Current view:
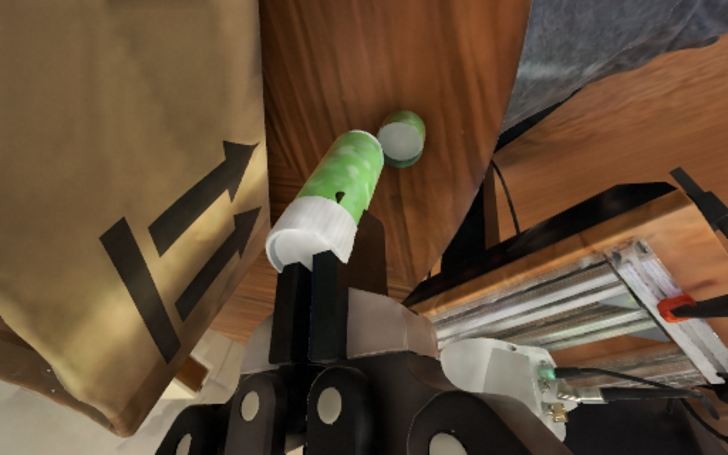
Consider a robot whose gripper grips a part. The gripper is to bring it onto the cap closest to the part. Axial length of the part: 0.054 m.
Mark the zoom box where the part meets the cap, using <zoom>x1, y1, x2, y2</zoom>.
<zoom>160, 70, 440, 350</zoom>
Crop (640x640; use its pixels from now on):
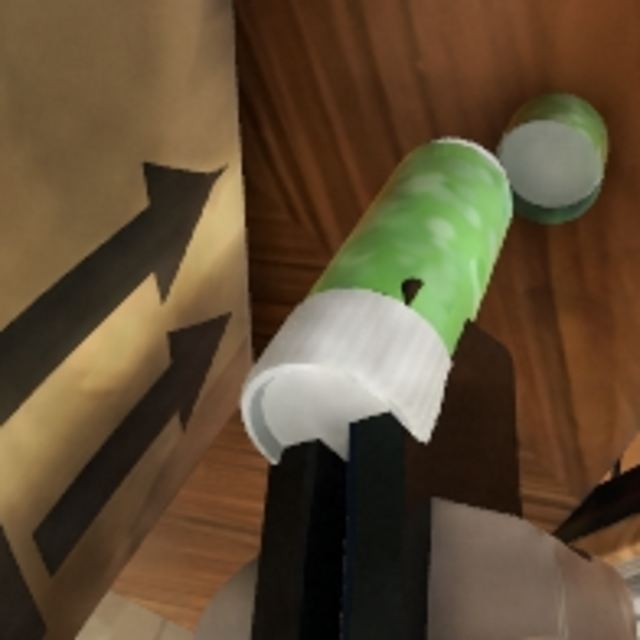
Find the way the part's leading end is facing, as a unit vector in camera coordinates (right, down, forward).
[0.22, -0.62, 0.75]
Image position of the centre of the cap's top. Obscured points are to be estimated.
(549, 161)
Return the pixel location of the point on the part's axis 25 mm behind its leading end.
(413, 275)
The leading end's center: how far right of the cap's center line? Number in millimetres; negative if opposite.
-11.7
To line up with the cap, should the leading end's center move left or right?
Right
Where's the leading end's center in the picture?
(458, 187)
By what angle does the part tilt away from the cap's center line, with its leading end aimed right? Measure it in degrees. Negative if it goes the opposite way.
-1
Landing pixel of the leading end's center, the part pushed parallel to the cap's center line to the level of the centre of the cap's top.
(484, 139)
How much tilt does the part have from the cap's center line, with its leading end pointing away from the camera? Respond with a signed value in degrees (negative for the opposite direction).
0
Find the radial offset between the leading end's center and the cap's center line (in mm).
11.7
